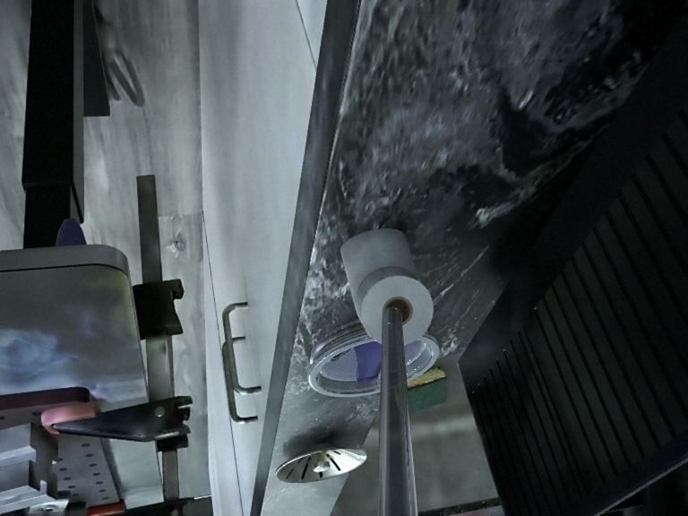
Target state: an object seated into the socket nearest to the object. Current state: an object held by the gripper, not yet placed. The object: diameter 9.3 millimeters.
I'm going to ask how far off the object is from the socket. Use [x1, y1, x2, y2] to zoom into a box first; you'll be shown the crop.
[340, 260, 440, 360]
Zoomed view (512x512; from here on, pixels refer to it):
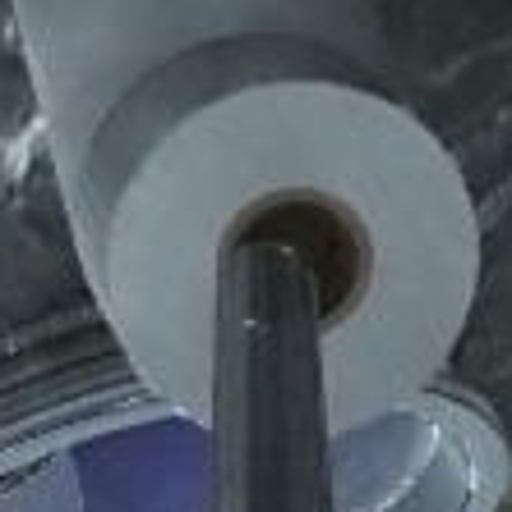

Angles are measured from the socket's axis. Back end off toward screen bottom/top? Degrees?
Toward screen top, 1.9°

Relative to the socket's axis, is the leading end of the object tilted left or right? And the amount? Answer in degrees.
right, 11.1°

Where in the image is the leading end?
[265, 288]

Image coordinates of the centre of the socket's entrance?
[294, 264]

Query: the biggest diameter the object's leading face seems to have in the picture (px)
101 px

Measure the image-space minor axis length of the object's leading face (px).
96 px

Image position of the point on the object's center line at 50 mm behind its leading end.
[270, 455]

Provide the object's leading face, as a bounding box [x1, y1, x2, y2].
[215, 240, 315, 336]

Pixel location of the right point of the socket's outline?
[359, 261]

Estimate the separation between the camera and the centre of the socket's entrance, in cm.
33.8 cm

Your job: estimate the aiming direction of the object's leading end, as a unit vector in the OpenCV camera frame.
[0.06, -0.18, 0.98]

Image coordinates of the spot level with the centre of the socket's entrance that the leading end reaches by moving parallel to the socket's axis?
[250, 267]
